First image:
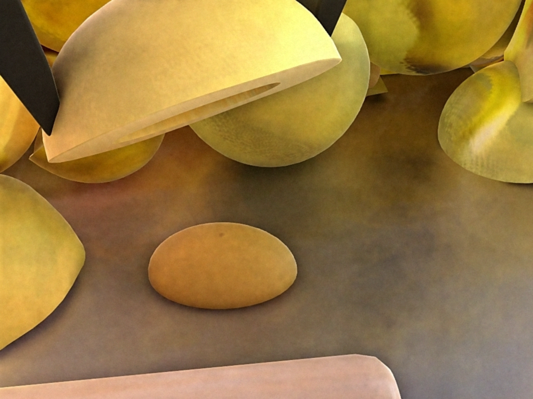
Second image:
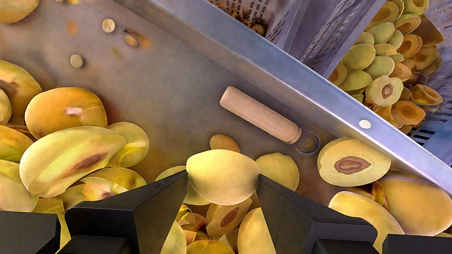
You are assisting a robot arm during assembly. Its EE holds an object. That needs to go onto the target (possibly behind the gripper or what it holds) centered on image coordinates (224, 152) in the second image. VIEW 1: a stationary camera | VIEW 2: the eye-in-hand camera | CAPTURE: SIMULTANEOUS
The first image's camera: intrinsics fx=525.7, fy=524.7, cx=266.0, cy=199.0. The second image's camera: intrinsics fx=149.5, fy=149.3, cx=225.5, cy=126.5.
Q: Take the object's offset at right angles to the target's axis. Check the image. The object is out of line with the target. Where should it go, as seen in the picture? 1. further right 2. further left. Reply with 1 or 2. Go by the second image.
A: 1
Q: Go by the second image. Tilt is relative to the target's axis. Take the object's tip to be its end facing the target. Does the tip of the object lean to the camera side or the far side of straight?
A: It leans to the camera side, by 33°.
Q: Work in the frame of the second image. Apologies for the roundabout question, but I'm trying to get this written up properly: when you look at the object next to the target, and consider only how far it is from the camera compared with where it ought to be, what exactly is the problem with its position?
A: It's too far from the camera
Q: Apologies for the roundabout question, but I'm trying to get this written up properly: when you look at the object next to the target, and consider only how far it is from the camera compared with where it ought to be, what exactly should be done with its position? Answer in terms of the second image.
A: Move it closer to the camera
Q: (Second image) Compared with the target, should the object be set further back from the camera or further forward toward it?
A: Further forward
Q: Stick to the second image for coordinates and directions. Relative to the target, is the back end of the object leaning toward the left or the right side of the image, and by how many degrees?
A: Toward the left side, 2 degrees
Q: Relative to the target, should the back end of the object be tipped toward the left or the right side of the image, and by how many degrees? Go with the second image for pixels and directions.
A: Toward the right side, 2 degrees
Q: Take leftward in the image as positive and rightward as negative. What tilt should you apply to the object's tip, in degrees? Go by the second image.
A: 2°
